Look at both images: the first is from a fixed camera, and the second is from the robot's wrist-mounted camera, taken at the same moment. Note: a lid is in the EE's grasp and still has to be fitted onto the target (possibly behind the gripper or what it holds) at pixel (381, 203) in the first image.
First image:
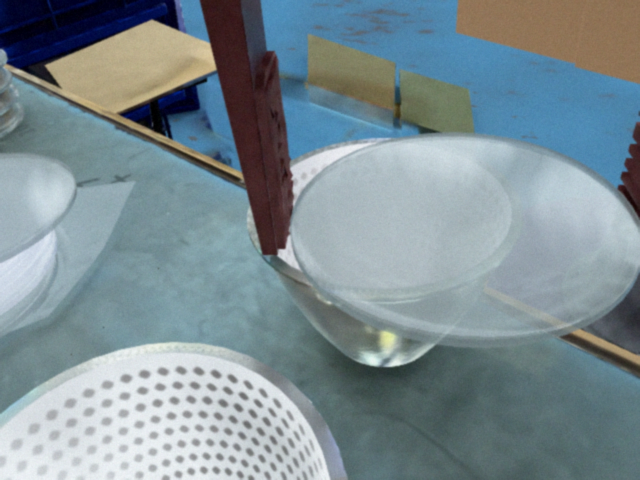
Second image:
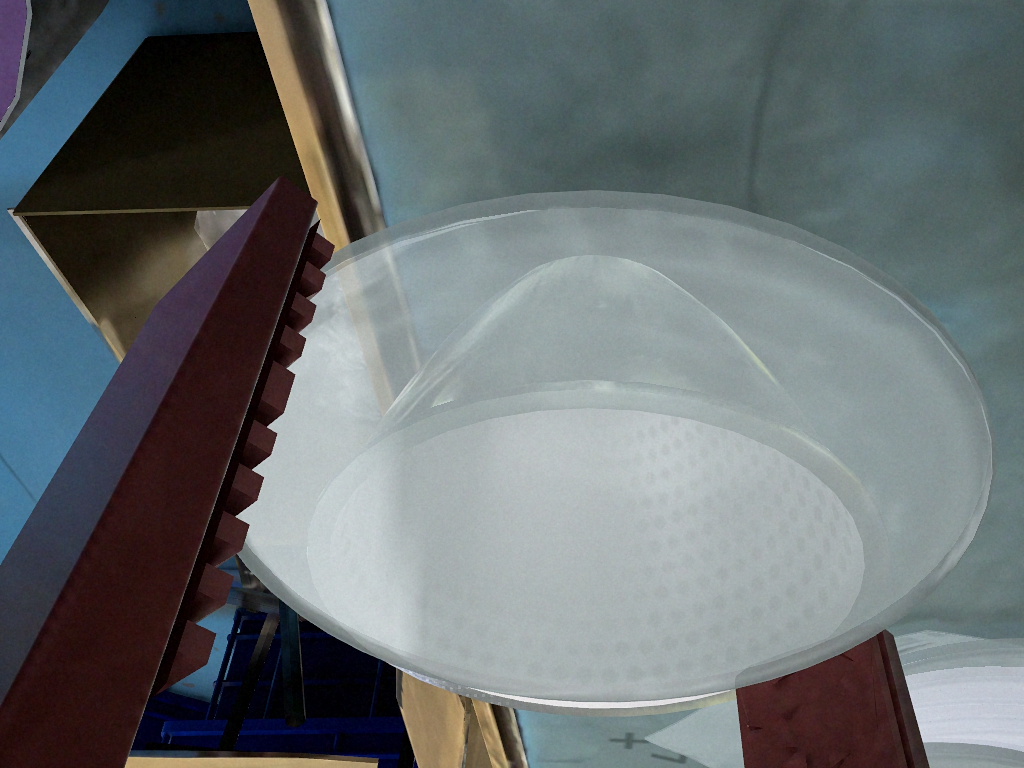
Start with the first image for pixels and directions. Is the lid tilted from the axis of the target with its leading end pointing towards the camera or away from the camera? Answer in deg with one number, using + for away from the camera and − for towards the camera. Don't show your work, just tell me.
0
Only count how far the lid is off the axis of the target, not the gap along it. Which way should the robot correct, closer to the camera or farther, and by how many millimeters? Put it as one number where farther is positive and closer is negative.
+14.6 mm
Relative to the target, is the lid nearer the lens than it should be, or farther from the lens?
Nearer
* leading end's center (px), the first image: (457, 221)
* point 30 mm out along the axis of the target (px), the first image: (380, 105)
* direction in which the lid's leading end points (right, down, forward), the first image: [0.07, 0.79, 0.61]
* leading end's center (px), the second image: (585, 506)
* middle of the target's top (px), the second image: (590, 587)
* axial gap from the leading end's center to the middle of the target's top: 5.3 mm
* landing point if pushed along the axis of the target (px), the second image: (585, 470)
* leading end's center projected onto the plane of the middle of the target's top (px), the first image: (455, 237)
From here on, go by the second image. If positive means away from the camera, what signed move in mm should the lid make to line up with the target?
+24.8 mm
